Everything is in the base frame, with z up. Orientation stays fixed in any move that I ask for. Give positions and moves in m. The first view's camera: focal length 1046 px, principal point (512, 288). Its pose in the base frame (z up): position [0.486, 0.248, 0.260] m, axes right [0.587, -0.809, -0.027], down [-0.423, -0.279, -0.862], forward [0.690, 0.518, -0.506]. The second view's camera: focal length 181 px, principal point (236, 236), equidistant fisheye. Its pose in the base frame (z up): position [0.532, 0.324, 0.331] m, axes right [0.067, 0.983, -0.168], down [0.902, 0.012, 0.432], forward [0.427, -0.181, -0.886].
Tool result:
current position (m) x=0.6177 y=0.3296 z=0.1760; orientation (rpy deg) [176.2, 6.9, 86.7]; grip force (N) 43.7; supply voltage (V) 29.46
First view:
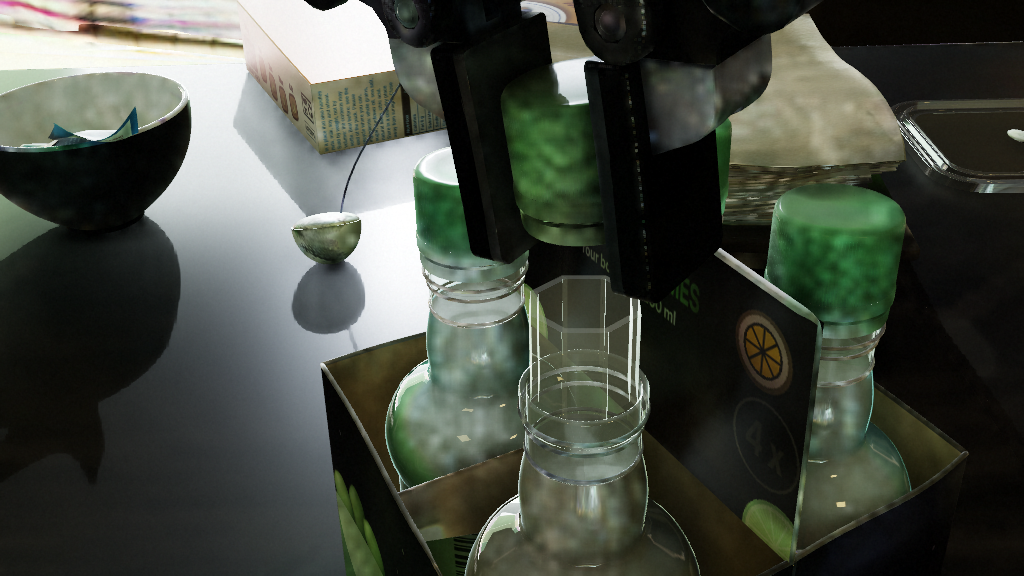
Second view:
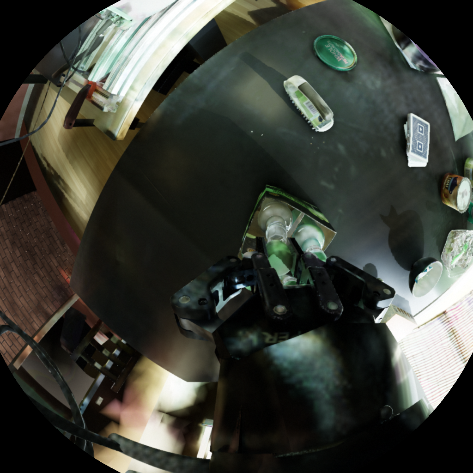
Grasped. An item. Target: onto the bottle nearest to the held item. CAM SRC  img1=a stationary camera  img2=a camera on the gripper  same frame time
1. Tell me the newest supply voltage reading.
29.46 V
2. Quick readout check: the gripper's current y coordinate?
0.3296 m
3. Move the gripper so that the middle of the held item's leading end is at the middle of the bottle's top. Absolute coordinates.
x=0.6172 y=0.3315 z=0.1579
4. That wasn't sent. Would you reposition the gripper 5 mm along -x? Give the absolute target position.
x=0.6127 y=0.3296 z=0.1760
